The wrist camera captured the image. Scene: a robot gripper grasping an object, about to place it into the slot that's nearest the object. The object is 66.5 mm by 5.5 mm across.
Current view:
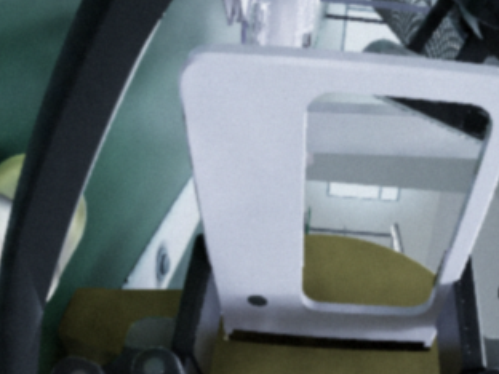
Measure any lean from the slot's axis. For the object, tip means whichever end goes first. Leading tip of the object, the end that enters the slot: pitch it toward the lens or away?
Toward the lens
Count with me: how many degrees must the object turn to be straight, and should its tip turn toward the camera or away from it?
7 degrees, toward the camera.
